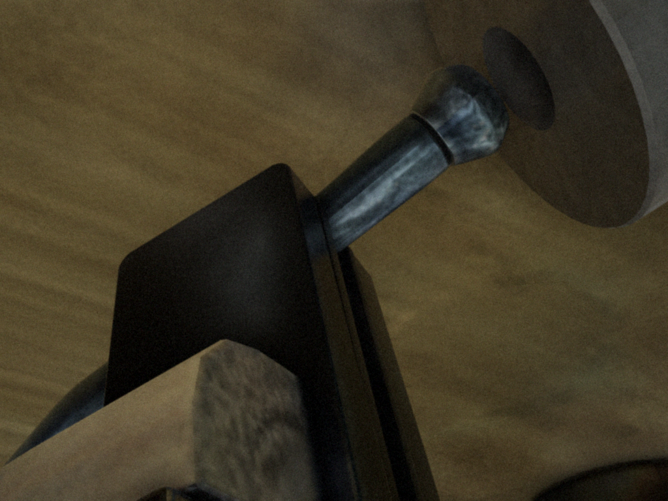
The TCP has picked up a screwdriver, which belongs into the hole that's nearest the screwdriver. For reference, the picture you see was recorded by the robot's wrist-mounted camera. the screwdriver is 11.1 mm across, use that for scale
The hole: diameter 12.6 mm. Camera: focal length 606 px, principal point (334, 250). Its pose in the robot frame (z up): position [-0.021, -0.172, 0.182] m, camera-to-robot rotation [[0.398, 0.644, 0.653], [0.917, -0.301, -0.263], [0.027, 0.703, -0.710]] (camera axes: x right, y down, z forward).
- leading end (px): (484, 95)
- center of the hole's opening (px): (517, 80)
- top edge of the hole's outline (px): (487, 29)
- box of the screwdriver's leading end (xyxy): [453, 57, 516, 132]
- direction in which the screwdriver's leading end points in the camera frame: [0.77, -0.63, 0.01]
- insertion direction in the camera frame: [0.84, -0.54, 0.02]
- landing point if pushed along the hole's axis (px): (516, 75)

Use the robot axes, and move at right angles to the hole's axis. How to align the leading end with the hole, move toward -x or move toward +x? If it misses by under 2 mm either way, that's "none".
none

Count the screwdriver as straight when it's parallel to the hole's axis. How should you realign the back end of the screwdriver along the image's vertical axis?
Tilt it up

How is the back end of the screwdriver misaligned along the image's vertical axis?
Tilted down

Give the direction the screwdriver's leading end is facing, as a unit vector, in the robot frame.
[-0.09, 0.90, -0.43]

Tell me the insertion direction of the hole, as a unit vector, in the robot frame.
[0.00, 0.93, -0.37]

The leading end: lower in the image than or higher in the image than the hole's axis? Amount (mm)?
1 mm higher

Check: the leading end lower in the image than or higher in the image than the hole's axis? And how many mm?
1 mm higher

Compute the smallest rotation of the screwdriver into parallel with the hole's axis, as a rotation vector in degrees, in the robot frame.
[4, -2, -5]
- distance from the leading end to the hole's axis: 1 mm
